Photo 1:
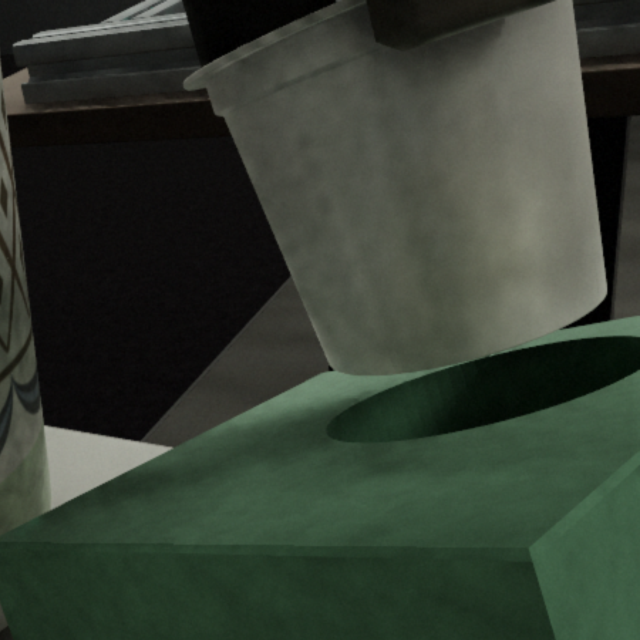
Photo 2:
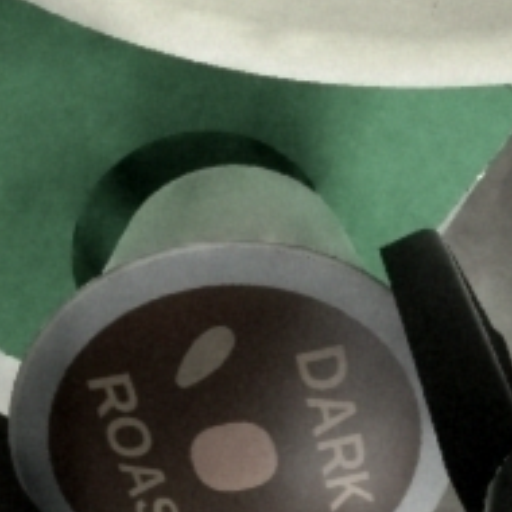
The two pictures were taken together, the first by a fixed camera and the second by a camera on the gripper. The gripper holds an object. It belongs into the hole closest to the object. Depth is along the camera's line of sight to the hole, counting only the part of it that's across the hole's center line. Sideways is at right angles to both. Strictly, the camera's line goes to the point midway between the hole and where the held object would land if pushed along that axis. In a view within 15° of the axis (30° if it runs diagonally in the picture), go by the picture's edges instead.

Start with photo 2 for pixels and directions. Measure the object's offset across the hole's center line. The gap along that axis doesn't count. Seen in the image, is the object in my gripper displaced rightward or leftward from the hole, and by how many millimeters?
Rightward, 4 mm
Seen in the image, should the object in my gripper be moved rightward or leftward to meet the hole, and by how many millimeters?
Leftward, 4 mm
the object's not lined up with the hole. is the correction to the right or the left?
to the left
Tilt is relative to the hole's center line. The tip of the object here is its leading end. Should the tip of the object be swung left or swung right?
It should be swung left.
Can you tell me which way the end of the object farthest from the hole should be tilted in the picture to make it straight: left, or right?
Right
